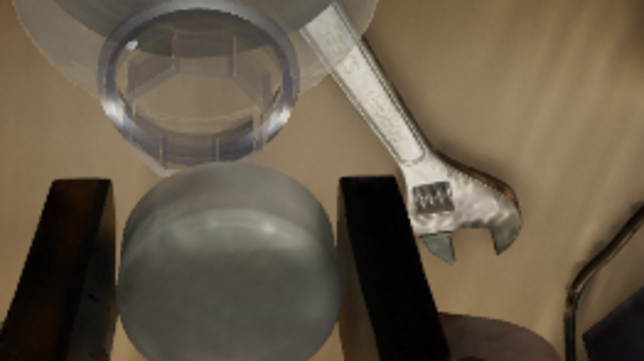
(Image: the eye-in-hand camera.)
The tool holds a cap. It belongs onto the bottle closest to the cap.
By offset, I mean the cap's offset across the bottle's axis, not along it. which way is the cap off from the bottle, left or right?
right
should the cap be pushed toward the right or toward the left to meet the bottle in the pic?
toward the left
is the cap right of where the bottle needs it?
yes
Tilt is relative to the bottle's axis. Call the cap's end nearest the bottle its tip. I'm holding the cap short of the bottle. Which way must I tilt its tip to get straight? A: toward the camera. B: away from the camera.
A
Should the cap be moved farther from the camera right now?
Yes
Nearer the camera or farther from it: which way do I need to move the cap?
Farther from it.
